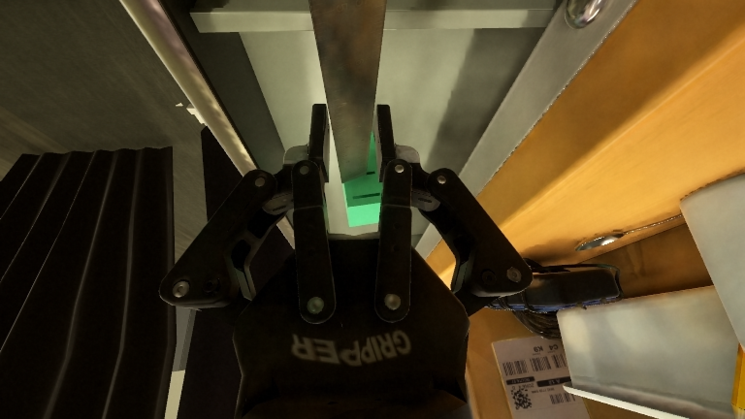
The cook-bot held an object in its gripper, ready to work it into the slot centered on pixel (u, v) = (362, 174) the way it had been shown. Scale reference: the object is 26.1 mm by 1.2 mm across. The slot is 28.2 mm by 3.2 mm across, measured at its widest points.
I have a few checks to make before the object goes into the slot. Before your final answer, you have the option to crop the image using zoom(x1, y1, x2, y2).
zoom(280, 70, 440, 230)
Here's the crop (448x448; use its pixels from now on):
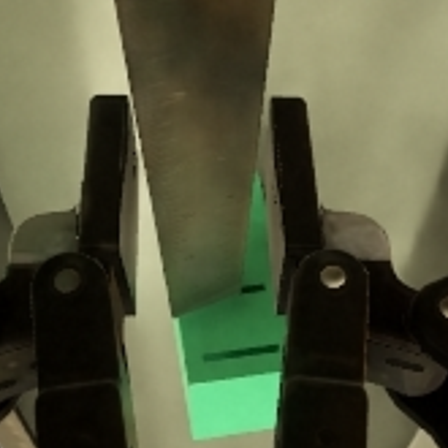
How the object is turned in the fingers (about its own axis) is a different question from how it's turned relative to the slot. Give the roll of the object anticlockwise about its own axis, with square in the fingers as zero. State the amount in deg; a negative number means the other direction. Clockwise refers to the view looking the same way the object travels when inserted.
21
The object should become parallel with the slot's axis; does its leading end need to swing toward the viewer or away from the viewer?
Toward
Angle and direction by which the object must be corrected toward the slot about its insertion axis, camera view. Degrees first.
13° clockwise
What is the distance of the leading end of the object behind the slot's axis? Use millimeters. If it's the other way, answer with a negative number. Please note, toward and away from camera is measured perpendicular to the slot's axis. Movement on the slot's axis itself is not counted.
-13.2
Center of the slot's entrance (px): (228, 292)
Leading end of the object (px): (206, 304)
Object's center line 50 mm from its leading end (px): (205, 250)
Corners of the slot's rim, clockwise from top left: (190, 293), (264, 283), (266, 290), (192, 300)
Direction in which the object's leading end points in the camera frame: [-0.06, 0.20, 0.98]
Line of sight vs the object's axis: 18°
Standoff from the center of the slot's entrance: 11.1 mm
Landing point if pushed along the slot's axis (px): (206, 321)
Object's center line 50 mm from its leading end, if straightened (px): (204, 209)
